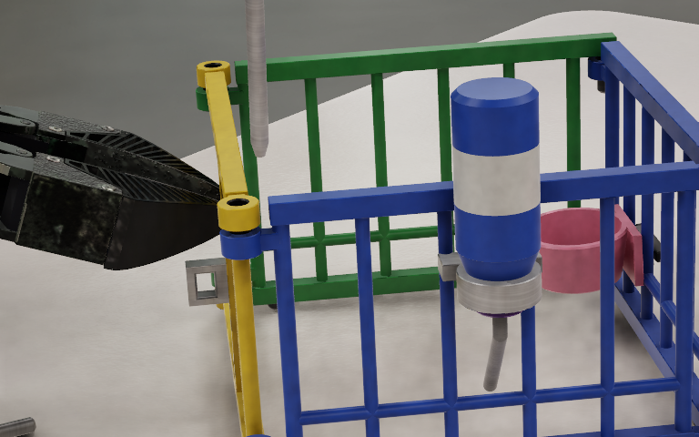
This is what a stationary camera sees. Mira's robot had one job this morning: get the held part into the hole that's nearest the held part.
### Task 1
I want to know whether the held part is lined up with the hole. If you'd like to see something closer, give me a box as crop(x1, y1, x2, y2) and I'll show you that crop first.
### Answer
crop(150, 20, 360, 230)
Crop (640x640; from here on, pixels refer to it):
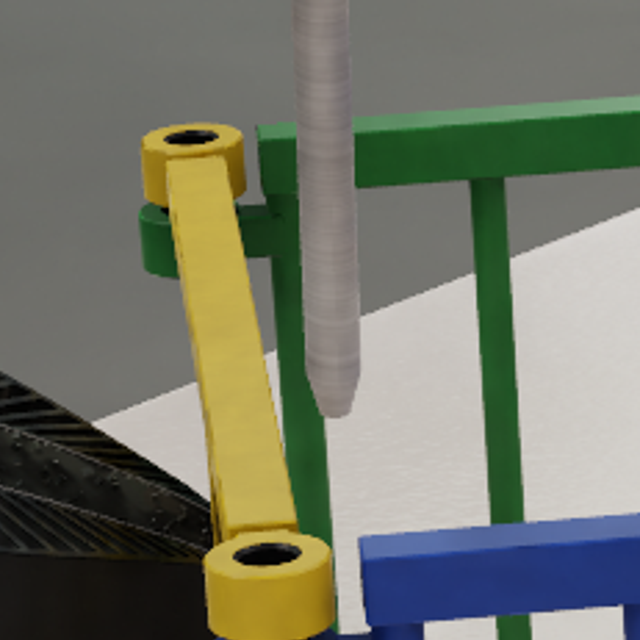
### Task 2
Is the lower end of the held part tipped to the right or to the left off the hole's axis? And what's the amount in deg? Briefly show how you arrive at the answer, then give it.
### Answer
Lower end at (335, 410)
30 mm back along its center line: (325, 165)
If it were straight, that would be at (316, 145)
The difference has a component of 7.3 px to the right
At about 9.42 px/mm, that's 7.3 / 9.42 = 0.8 mm
Its top leans asin(0.8 / 30) = 2° that way, so its lower end points to the left
So: Left, 2°
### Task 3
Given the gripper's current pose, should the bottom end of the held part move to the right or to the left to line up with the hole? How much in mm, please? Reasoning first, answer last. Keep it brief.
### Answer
Lower end at (335, 410), hole at (267, 554)
Gap along the axis ≈ 15.9 mm
Pushed straight in, it lands at (344, 547)
Its miss has a component of 77.7 px to the right
Scale that way ≈ 9.14 px/mm
Offset = 77.7 / 9.14 = 8.5 mm
So: Left, 8.5 mm
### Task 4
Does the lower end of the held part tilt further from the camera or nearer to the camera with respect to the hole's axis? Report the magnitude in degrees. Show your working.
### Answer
If it were straight, the held part would be seen about 71° from end-on
It's seen about 60° from end-on
Its top leans 71 - 60 = 11° nearer to the camera, so its lower end points further from the camera
So: Further, 11°
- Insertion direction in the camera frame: [0.05, 0.93, 0.36]
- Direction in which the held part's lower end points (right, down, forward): [0.01, 0.85, 0.53]
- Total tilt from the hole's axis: 11°
